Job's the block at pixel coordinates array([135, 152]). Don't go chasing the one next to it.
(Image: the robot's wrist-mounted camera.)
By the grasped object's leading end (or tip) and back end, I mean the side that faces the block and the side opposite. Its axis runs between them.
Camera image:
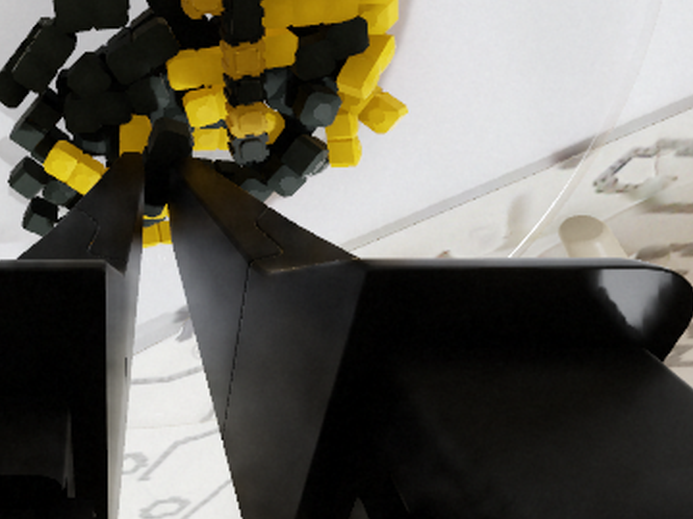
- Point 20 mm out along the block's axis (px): (140, 199)
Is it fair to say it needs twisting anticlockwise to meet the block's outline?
Yes
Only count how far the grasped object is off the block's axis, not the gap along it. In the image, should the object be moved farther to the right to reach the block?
No
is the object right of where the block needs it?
yes
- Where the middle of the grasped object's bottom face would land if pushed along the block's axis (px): (155, 150)
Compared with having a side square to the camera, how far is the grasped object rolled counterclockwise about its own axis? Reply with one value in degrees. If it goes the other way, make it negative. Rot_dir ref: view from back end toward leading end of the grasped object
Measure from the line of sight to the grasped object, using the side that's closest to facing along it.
-29
